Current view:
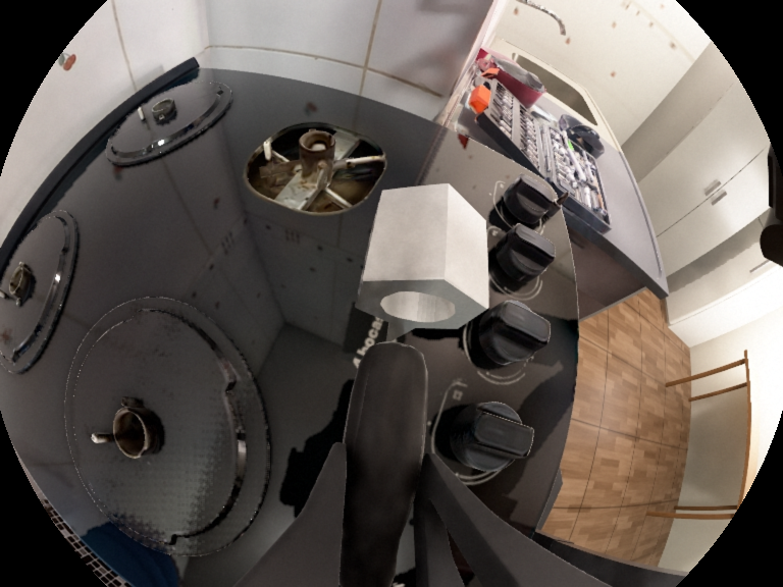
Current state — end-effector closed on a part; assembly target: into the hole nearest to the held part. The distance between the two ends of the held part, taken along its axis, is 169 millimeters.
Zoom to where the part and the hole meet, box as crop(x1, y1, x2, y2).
crop(180, 127, 640, 587)
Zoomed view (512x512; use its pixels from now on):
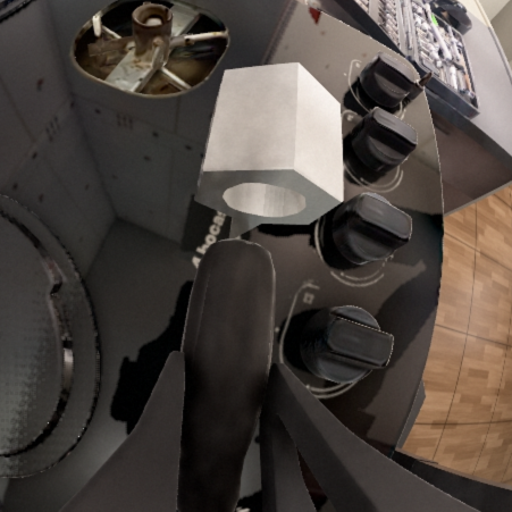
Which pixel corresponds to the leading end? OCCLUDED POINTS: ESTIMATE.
(239, 245)
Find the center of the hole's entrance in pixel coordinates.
(264, 202)
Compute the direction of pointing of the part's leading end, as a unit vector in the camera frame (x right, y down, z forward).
[0.12, -0.85, 0.51]
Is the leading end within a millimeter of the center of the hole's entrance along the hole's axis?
No
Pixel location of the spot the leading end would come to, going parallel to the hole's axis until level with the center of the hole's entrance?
(246, 199)
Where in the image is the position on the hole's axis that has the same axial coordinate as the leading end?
(258, 248)
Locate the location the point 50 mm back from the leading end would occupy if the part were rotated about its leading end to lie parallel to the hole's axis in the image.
(216, 398)
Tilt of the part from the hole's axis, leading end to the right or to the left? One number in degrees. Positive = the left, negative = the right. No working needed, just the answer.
1.2
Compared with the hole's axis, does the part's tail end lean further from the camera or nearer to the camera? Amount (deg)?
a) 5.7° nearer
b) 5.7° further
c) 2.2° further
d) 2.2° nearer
a
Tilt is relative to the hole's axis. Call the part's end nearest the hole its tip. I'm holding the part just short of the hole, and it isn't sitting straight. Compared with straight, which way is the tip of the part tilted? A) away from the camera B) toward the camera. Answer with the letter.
A
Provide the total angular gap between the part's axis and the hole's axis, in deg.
5.9°
